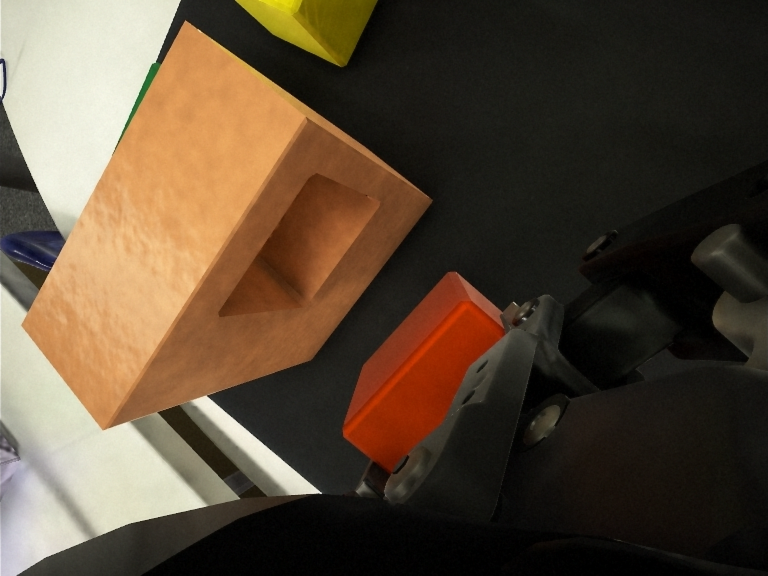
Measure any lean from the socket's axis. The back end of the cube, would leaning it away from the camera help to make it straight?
No
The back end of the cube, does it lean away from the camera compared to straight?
Yes
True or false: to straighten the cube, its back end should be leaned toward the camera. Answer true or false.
true
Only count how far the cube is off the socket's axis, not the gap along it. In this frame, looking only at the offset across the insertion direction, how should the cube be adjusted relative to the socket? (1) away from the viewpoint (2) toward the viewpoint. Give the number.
2
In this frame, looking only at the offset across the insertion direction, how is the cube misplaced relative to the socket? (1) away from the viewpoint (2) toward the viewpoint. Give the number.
1
